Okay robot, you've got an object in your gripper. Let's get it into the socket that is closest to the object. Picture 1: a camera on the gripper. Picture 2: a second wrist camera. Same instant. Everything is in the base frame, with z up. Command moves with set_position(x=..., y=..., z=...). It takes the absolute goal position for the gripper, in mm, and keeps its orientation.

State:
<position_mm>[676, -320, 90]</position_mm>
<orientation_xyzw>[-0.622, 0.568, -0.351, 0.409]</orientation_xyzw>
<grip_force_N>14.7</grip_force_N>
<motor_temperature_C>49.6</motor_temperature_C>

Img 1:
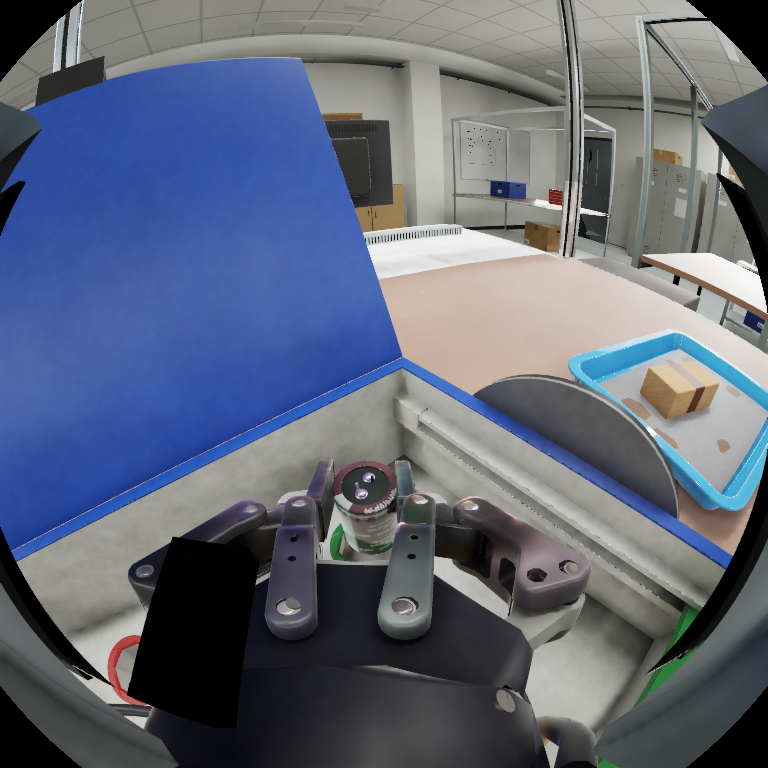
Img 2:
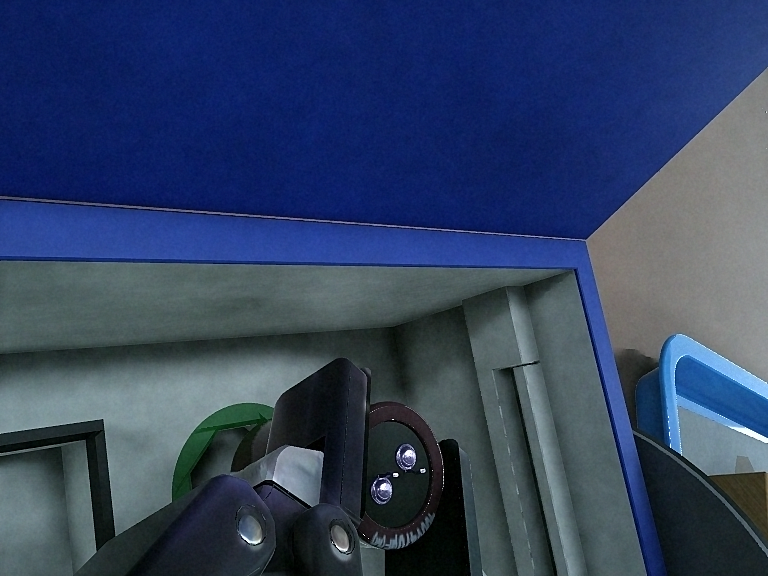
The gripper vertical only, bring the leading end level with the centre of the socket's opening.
set_position(x=676, y=-320, z=84)

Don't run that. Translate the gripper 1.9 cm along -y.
set_position(x=676, y=-339, z=90)

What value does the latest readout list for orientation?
[-0.622, 0.568, -0.351, 0.409]
